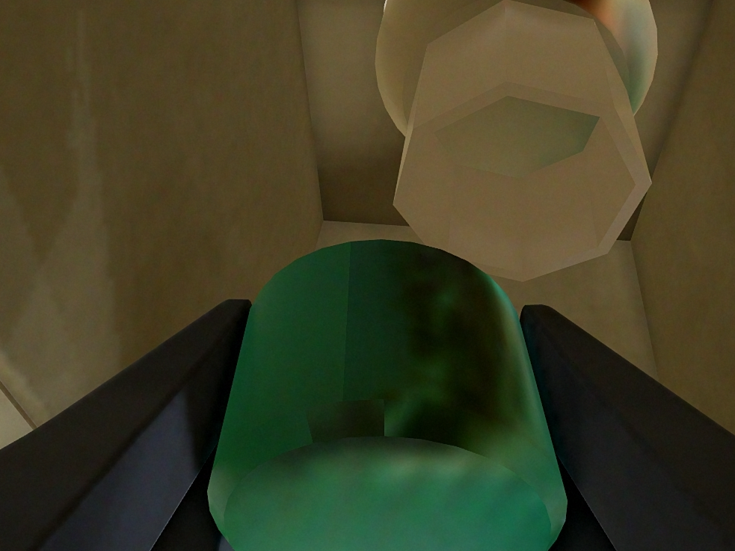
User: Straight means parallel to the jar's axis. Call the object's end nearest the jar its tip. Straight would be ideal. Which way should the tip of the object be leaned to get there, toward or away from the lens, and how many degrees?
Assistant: Toward the lens, 8°

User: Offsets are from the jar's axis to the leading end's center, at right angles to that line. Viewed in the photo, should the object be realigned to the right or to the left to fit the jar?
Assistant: Right

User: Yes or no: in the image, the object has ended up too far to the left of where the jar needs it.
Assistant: Yes

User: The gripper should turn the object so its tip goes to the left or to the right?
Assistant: So the tip goes to the right.

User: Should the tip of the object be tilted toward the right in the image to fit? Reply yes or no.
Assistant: yes

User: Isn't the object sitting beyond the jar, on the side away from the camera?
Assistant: Yes
